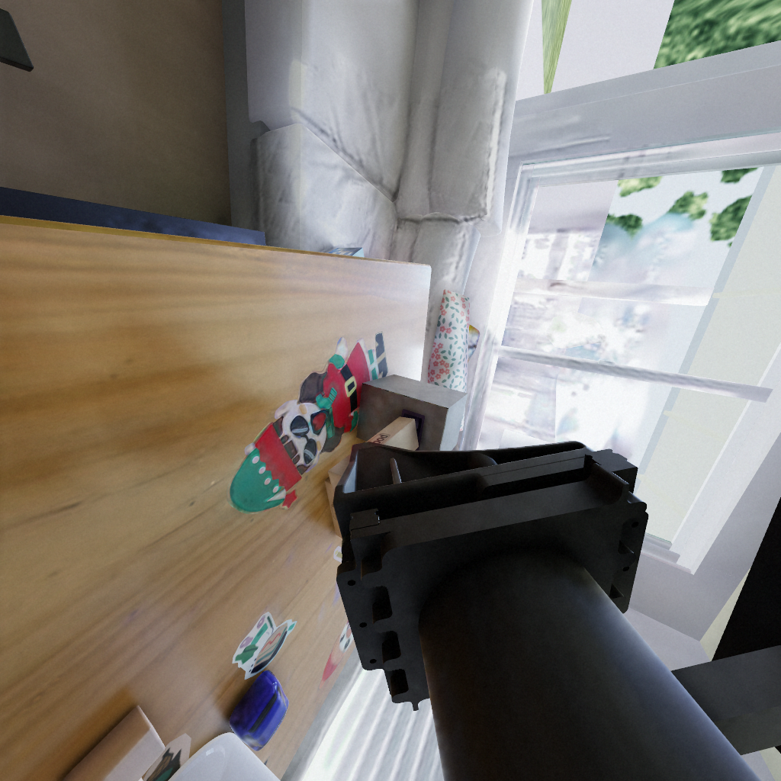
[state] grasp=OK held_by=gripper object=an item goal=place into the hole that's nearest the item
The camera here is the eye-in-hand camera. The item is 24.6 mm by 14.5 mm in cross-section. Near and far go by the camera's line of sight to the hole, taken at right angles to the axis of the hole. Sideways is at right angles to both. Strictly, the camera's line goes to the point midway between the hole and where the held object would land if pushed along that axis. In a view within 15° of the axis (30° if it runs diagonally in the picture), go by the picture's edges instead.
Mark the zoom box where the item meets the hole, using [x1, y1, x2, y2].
[380, 370, 480, 470]
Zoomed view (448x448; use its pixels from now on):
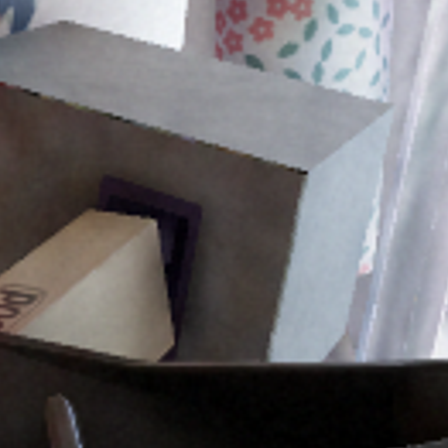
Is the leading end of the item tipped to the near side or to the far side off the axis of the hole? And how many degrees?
12.2 degrees to the near side
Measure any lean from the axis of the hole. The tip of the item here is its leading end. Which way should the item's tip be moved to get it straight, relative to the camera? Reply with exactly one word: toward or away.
away
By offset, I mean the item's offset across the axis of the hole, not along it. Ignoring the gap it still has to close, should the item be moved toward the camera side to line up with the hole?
No
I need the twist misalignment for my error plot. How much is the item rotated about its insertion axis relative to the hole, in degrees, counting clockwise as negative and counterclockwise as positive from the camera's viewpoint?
12.9°
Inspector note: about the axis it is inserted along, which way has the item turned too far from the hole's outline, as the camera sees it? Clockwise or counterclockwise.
counterclockwise
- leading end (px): [132, 275]
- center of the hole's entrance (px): [137, 272]
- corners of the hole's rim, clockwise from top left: [109, 192], [190, 219], [166, 352], [88, 322]
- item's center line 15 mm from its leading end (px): [84, 317]
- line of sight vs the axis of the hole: 32.0 degrees
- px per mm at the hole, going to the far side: 4.7
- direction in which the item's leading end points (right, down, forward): [0.58, -0.35, 0.73]
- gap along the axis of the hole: 5 mm
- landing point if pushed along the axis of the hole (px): [145, 266]
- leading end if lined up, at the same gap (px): [124, 282]
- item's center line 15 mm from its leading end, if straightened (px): [92, 304]
